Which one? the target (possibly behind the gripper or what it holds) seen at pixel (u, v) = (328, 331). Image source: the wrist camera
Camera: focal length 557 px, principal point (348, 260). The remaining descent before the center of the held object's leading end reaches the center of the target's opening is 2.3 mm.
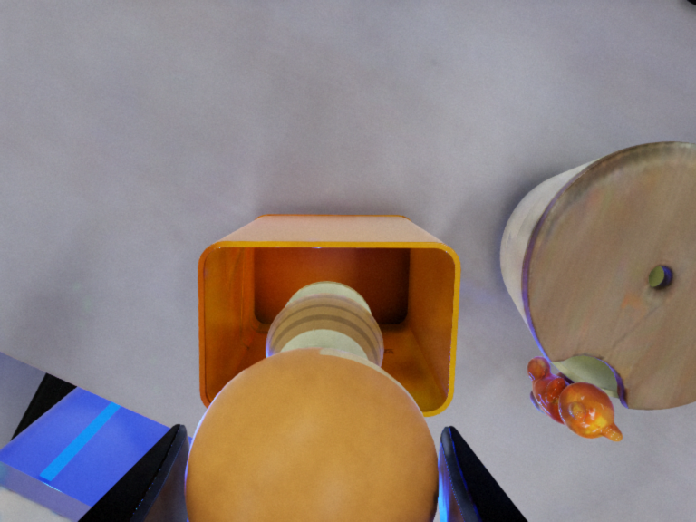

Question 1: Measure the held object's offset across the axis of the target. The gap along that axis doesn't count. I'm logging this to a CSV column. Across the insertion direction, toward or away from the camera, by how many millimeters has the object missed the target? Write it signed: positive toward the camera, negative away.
2
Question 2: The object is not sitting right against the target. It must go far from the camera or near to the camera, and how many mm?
Far from the camera, by 2 mm.
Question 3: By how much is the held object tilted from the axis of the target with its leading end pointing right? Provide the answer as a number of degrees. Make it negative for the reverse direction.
0
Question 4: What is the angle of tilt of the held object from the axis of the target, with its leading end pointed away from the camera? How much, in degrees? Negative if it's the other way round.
-3
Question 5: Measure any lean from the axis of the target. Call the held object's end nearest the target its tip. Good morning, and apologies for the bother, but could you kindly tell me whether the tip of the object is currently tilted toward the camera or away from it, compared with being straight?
Toward
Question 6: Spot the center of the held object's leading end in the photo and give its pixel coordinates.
(327, 325)
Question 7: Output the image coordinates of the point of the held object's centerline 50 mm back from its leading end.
(320, 393)
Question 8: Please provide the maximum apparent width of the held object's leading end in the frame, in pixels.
92 px
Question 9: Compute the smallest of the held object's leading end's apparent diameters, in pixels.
87 px
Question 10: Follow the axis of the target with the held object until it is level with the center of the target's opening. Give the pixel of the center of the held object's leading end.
(327, 324)
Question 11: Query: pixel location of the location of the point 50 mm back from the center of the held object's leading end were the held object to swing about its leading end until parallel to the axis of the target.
(322, 383)
